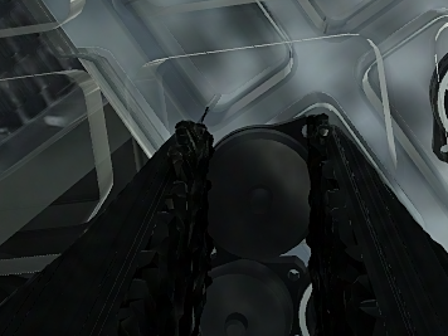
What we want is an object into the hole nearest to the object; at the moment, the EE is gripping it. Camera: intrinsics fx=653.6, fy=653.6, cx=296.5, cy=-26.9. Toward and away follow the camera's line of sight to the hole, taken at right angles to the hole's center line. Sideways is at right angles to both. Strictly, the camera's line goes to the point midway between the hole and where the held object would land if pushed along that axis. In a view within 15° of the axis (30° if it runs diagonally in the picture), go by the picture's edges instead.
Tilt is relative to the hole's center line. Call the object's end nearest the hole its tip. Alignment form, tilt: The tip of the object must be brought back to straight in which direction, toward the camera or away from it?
The tip must be brought back 10° toward the camera.
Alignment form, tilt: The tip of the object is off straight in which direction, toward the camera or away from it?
The tip is off straight by 10° away from the camera.
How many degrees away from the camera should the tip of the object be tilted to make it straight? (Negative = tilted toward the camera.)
-10°
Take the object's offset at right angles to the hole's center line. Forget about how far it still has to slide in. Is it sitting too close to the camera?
No
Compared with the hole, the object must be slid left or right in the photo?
Left
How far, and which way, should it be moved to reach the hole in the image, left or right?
4 mm left
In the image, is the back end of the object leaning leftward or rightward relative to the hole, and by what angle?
Rightward, 5°
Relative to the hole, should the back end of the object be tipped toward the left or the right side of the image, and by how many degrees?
Toward the left side, 5 degrees
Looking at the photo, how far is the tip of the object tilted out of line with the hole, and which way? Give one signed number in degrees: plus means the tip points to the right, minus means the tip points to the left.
-5°
